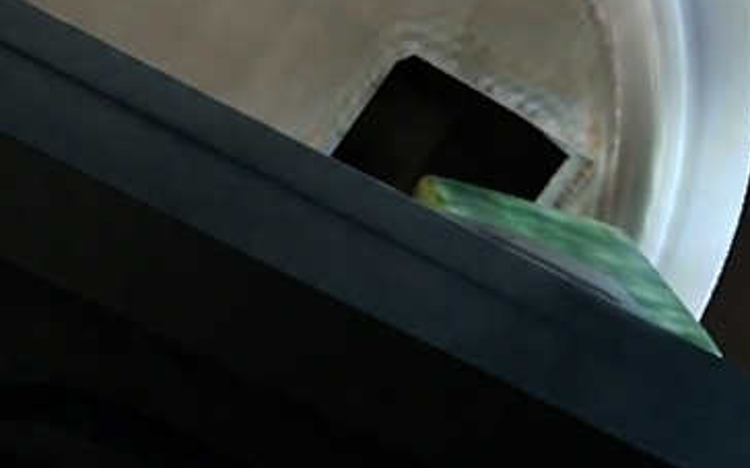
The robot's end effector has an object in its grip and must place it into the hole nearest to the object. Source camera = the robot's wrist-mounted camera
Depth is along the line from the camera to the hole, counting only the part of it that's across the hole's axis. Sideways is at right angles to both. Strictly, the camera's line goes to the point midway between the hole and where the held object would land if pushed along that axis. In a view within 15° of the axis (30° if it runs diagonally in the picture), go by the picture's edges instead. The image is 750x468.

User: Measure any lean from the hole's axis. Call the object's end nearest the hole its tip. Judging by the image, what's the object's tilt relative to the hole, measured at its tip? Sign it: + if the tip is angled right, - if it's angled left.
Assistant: 3°
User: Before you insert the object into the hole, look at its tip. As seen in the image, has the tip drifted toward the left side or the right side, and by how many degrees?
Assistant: The right side, 3 degrees
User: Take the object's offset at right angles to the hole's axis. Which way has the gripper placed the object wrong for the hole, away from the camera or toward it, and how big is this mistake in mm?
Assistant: Away from the camera, 8.6 mm.
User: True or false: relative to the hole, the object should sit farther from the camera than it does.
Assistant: False
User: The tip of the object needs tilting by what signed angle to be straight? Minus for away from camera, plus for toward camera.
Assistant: +8°
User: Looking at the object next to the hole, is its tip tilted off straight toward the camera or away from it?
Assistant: Its tip is tilted off away from the camera.
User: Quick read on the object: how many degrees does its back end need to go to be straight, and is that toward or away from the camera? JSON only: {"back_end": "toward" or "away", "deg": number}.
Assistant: {"back_end": "away", "deg": 8}
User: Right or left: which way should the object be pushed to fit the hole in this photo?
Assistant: It should be pushed to the left.
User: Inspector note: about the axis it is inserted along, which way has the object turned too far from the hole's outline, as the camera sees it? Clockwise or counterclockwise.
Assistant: counterclockwise
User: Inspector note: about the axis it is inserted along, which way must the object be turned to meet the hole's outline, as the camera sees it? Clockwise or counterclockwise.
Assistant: clockwise
